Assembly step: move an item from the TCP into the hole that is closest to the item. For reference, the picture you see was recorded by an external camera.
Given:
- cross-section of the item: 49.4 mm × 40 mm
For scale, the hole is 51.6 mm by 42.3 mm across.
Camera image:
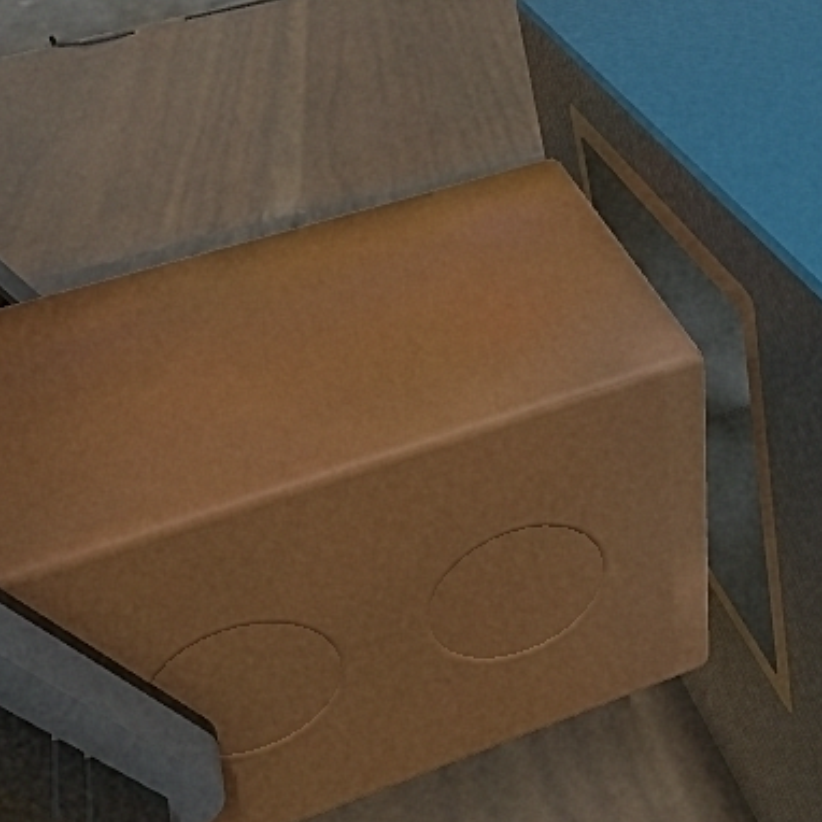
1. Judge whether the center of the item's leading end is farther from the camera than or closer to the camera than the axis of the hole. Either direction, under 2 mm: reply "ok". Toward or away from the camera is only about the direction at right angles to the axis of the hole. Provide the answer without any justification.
farther

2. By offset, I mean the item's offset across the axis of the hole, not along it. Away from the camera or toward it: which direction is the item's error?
Away from the camera.
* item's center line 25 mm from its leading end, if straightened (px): (435, 476)
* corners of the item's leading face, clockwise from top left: (557, 152), (707, 352), (711, 666), (585, 439)
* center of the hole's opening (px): (675, 396)

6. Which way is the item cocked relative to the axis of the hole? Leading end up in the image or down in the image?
down

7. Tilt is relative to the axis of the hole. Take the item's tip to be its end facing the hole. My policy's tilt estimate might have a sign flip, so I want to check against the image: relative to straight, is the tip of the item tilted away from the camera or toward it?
The tip is tilted away from the camera.

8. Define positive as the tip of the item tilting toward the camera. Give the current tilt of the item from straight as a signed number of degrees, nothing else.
-3
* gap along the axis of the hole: 4.4 mm
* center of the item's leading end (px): (633, 405)
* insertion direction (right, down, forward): [0.94, -0.30, 0.17]
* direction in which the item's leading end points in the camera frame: [0.94, -0.26, 0.21]

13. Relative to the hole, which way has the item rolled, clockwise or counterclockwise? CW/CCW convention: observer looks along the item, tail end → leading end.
clockwise

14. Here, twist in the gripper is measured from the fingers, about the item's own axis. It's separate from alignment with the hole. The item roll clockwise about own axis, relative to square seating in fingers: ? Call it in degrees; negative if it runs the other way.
0
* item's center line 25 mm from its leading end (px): (434, 470)
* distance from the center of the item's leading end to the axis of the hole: 3.6 mm
